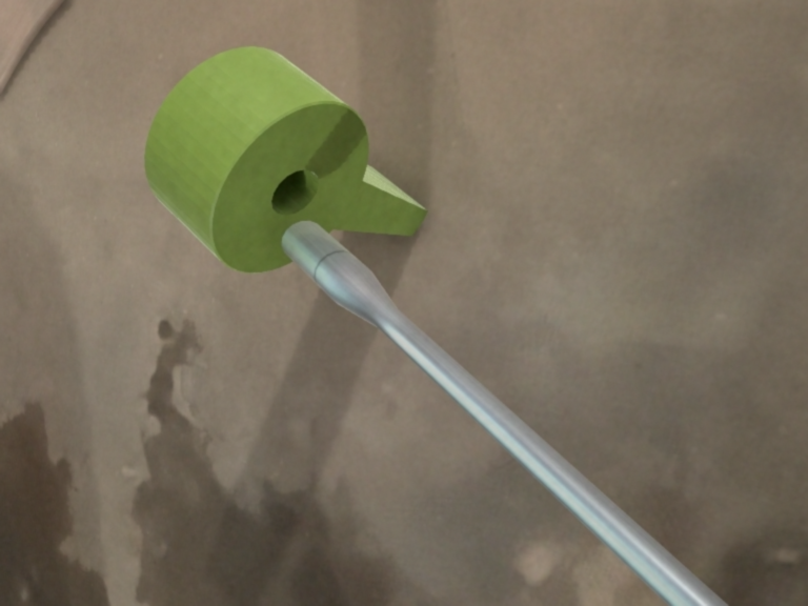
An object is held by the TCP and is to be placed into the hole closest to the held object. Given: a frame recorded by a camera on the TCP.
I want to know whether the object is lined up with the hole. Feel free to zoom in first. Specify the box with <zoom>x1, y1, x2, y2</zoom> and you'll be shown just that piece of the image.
<zoom>130, 100, 400, 370</zoom>
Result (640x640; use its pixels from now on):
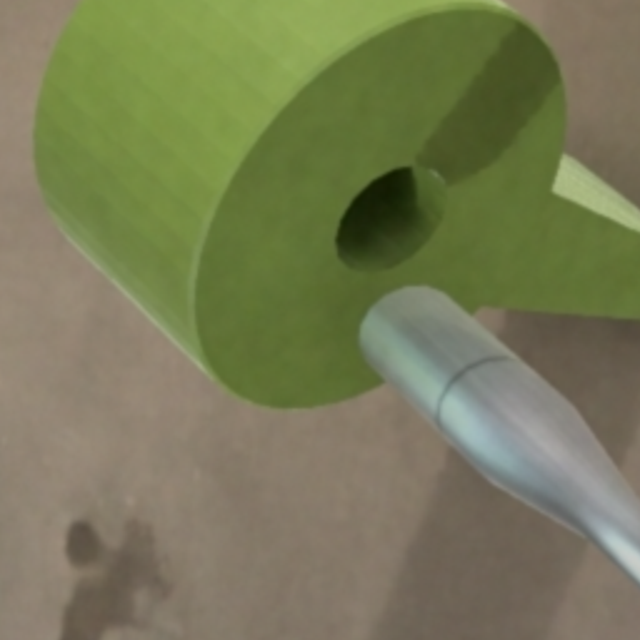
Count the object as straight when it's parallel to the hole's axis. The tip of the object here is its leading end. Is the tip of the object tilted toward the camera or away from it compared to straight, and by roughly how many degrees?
Away from the camera, 16.2°
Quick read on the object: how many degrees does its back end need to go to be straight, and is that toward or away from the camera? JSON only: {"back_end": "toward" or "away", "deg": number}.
{"back_end": "away", "deg": 16.2}
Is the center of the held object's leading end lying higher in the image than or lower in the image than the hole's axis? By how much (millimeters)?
lower, 10 mm
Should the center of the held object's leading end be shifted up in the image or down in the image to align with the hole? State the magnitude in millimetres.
up, 10 mm
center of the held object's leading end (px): (409, 330)
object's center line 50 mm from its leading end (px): (627, 526)
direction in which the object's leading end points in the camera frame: [-0.58, -0.50, 0.65]
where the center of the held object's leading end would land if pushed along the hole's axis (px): (344, 273)
